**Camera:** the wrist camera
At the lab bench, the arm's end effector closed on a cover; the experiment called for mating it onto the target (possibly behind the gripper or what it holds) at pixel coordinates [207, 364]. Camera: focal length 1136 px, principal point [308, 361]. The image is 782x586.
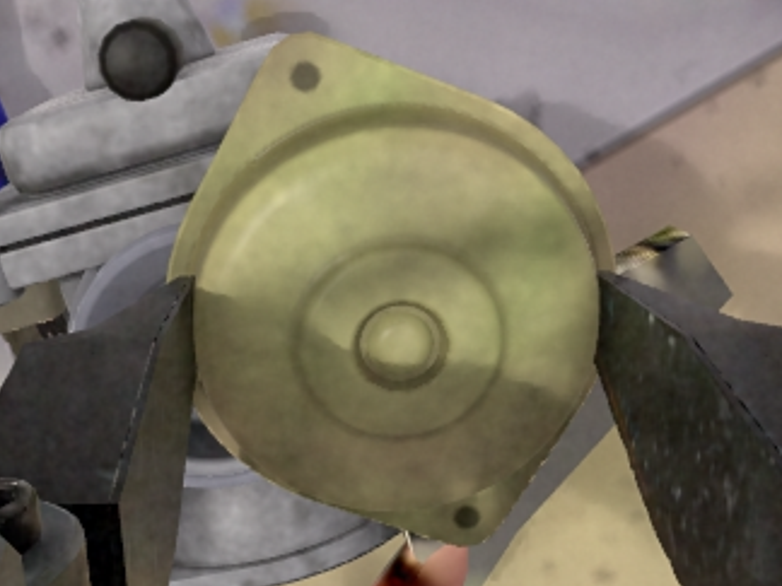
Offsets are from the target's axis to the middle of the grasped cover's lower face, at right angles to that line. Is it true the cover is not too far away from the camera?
Yes
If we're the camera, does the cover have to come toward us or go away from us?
away from us
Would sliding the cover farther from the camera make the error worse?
No
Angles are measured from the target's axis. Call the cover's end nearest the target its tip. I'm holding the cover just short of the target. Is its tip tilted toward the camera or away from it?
Toward the camera.
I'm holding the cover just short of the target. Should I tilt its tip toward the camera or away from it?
Away from the camera.
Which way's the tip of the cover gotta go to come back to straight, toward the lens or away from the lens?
Away
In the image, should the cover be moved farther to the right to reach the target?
No
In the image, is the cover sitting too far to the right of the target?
Yes
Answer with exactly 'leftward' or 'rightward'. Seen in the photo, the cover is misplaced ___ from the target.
rightward
